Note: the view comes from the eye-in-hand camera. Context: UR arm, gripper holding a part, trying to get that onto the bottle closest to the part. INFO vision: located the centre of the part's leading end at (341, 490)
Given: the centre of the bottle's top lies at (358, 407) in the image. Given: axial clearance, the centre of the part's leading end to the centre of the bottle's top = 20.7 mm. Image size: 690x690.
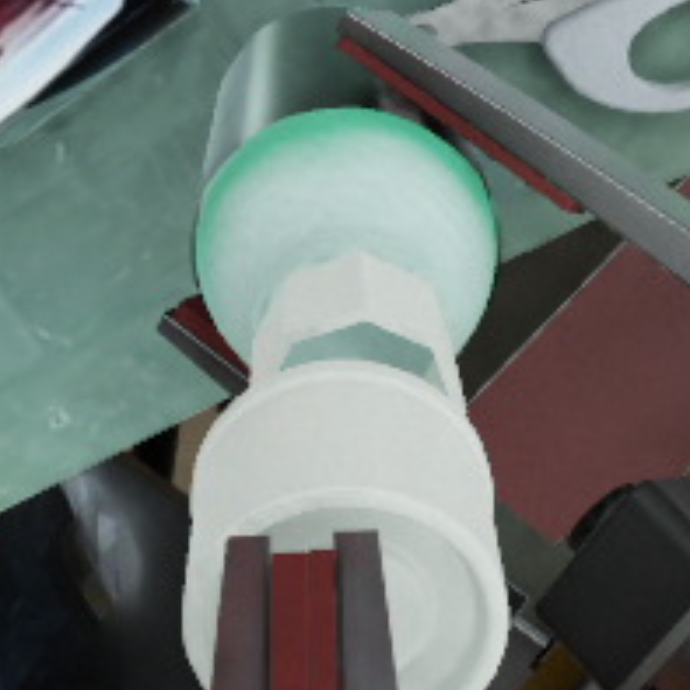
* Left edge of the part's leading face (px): (194, 499)
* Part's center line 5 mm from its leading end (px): (342, 514)
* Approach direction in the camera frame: [-0.04, -0.51, 0.86]
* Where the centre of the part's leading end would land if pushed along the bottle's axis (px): (336, 394)
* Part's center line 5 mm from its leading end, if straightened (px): (343, 517)
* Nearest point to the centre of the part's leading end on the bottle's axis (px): (366, 504)
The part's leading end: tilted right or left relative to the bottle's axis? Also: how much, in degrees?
0.6 degrees right
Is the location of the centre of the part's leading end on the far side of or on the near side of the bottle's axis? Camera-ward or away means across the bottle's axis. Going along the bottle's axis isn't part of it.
Near side
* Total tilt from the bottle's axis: 4.2 degrees
